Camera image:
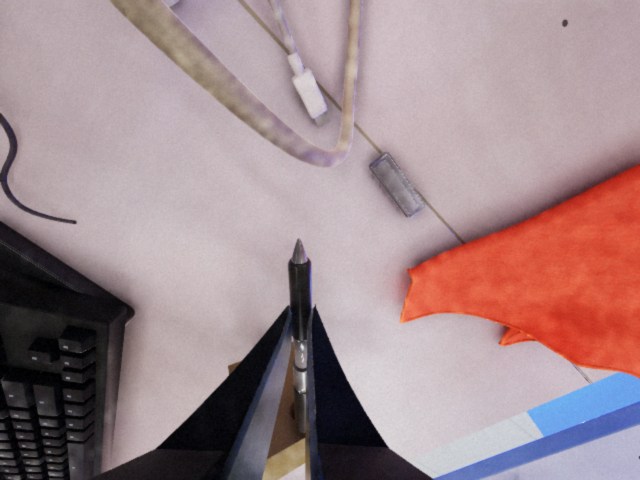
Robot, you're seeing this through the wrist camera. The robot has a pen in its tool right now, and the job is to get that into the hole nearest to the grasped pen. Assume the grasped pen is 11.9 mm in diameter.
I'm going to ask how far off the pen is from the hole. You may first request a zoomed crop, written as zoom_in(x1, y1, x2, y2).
zoom_in(240, 370, 350, 480)
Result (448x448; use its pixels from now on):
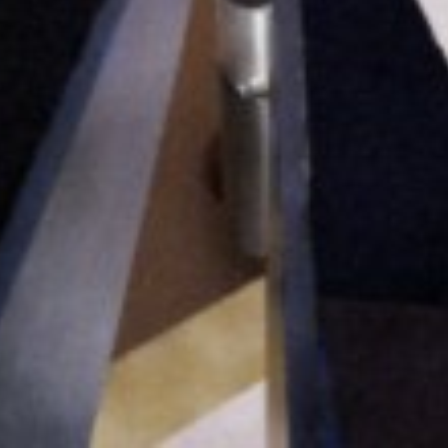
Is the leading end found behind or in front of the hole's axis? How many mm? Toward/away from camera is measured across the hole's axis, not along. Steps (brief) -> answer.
Leading end at (263, 216), hole at (244, 162)
Gap along the axis ≈ 0.6 mm
Pushed straight in, it lands at (263, 218)
Its miss has a component of 57.2 px toward the viewer
Scale that way ≈ 7.02 px/mm
Offset = 57.2 / 7.02 = 8.1 mm
Final answer: In front, 8.1 mm
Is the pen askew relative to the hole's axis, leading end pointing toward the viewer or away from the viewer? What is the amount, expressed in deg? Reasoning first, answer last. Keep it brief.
If it were straight, the pen would be seen about 26° from end-on
It's seen about 26° from end-on
Its back end leans 26 - 26 = 0°
Final answer: 0°
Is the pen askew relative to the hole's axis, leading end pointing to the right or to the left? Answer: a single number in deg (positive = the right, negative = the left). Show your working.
Leading end at (263, 216)
30 mm back along its center line: (259, 97)
If it were straight, that would be at (261, 98)
The difference has a component of 2.1 px to the left
At about 7.0 px/mm, that's 2.1 / 7.0 = 0.3 mm
Its back end leans asin(0.3 / 30) = 1° that way, so its leading end points to the right
Final answer: 1
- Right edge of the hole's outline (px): (282, 159)
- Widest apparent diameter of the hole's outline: 85 px
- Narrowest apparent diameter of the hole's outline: 74 px
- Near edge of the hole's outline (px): (245, 206)
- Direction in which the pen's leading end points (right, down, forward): [-0.01, 0.91, 0.42]
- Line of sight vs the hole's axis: 28°
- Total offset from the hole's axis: 8.6 mm
